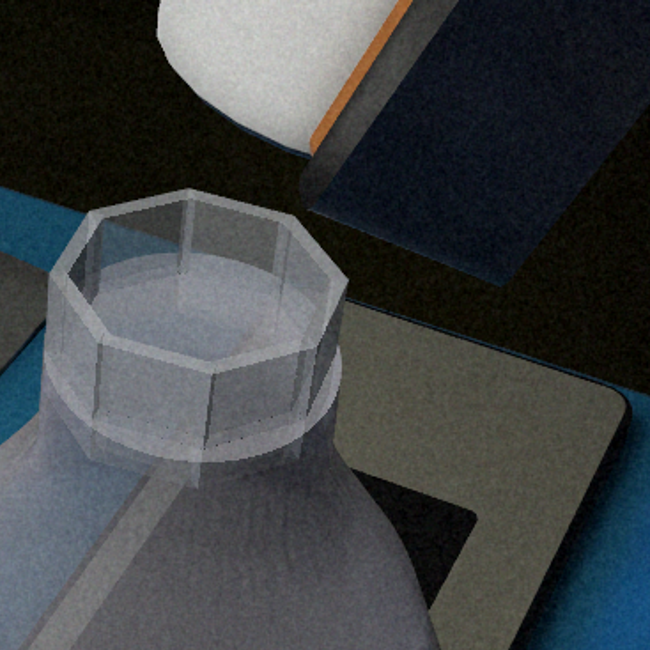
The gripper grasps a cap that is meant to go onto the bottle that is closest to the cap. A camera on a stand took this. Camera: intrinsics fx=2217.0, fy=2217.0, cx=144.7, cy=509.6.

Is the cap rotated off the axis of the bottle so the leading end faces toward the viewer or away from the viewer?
toward

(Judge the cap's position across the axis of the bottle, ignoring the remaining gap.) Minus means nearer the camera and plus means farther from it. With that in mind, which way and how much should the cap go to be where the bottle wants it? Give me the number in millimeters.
+7.2 mm

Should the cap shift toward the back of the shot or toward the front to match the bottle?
Toward the back

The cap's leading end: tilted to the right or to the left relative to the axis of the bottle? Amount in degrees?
left, 8°

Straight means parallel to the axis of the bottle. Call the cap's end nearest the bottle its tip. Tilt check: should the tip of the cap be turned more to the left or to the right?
right

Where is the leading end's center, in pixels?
(356, 77)

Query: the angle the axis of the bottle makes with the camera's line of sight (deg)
53°

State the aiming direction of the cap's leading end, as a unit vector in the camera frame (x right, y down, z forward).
[-0.20, 0.76, 0.62]

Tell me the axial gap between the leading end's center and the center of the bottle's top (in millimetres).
24.8 mm

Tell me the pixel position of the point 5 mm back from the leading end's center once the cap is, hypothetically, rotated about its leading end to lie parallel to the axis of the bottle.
(365, 16)

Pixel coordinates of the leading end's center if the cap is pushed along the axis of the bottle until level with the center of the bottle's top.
(318, 344)
